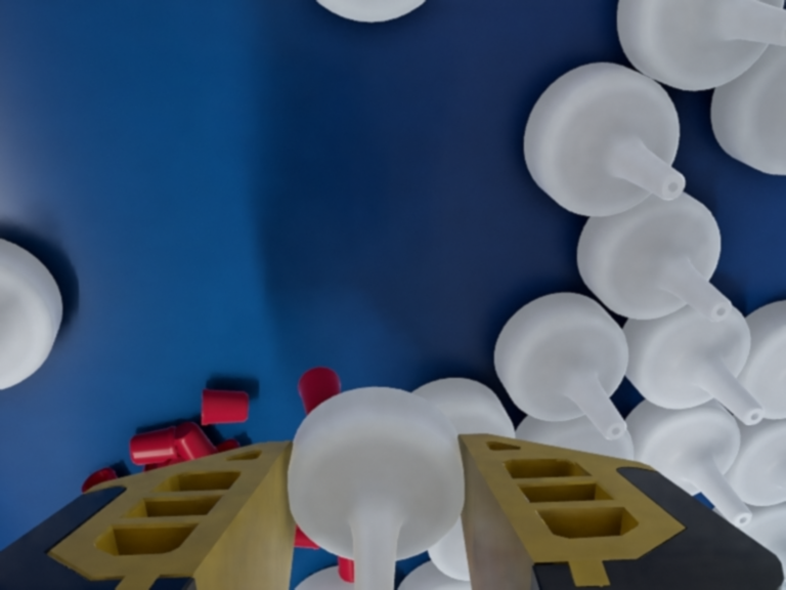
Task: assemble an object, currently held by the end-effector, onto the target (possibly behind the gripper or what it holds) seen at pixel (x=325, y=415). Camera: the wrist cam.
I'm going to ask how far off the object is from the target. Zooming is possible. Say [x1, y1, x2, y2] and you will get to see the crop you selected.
[240, 340, 490, 590]
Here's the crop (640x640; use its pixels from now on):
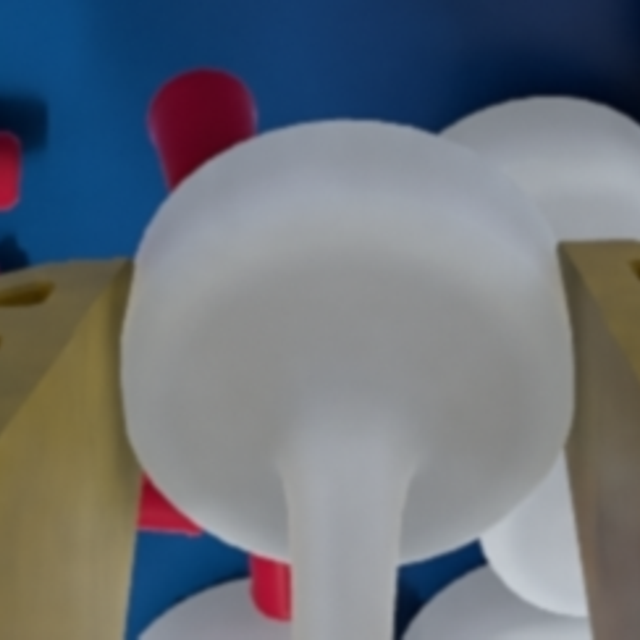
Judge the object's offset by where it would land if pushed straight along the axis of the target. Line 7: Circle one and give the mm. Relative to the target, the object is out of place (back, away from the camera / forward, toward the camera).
Back, away from the camera, 8.2 mm
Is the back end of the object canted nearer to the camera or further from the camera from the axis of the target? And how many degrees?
Nearer, 3 degrees
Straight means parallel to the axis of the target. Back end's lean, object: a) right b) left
b
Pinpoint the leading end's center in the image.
(349, 302)
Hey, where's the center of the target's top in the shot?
(218, 192)
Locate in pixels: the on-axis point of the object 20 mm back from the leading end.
(345, 497)
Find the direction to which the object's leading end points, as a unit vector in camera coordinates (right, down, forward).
[0.00, -0.44, 0.90]
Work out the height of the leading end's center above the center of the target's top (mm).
6.1 mm
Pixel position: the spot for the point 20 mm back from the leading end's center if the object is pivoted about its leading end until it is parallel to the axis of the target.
(406, 498)
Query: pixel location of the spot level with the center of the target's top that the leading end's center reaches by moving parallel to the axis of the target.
(335, 251)
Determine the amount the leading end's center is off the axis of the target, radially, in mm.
11.0 mm
